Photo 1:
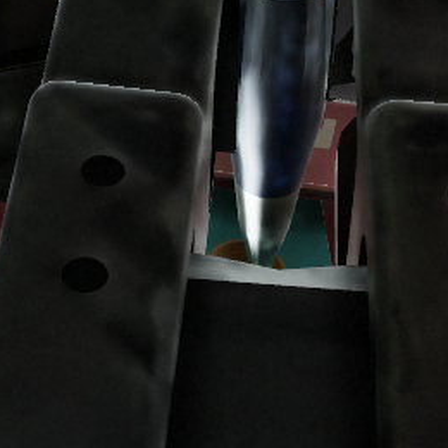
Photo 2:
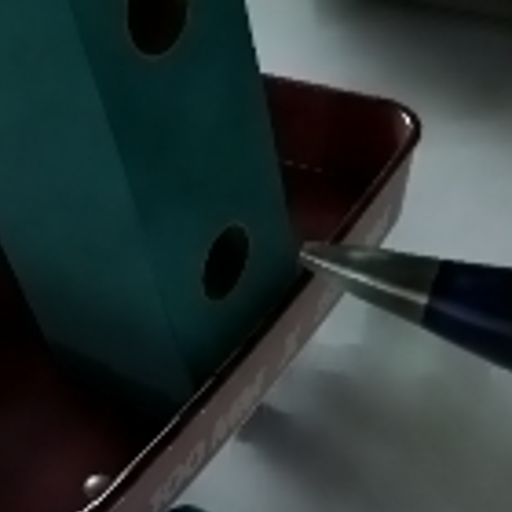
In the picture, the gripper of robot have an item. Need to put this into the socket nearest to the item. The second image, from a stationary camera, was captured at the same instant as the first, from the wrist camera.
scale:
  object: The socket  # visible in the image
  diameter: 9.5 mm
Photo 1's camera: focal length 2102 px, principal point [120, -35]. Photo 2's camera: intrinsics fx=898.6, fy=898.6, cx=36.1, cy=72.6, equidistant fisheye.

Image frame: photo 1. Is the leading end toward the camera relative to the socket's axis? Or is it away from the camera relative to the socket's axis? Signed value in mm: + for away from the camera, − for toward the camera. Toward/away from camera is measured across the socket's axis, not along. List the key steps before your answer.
Photo 1: leading end at [260, 264], socket at [246, 275]
Photo 2: leading end at [302, 252], socket at [226, 262]
Let g be the gap along the axis, d the offset away from photo 1's camera, and s the offset to the right in photo 1
s ≈ 1.2 mm
In photo 1 it looks 1.7 mm out along the axis: 0.56 g + 0.83 d = 1.7
In photo 2 it looks 7.5 mm out along the axis: 0.87 g + 0.26 d - 0.41 s = 7.5
Solving: g = 10.7 mm, d = -5.2 mm
So: -5.2
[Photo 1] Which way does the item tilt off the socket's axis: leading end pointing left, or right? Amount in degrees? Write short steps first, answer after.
Leading end at [260, 264]
30 mm back along its center line: [276, 72]
If it were straight, that would be at [316, 105]
The difference has a component of 48.4 px left
At about 9.77 px/mm, that's 48.4 / 9.77 = 5.0 mm
Its tail end leans asin(5.0 / 30) = 10° that way, so its leading end points right
So: right, 10°
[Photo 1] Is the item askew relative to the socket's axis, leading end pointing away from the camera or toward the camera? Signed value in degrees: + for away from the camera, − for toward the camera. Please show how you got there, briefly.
Leading end at [260, 264]
30 mm back along its center line: [276, 72]
If it were straight, that would be at [316, 105]
The difference has a component of 21.0 px away from the camera
At about 7.5 px/mm, that's 21.0 / 7.5 = 2.8 mm
Its tail end leans asin(2.8 / 30) = 5° that way, so its leading end points toward the camera
So: -5
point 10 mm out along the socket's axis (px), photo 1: [262, 228]
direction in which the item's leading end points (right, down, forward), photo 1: [-0.01, 0.75, 0.66]
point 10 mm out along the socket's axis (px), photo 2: [298, 288]
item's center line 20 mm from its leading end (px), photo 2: [477, 307]
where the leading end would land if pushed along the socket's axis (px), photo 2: [222, 226]
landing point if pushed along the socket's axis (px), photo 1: [243, 314]
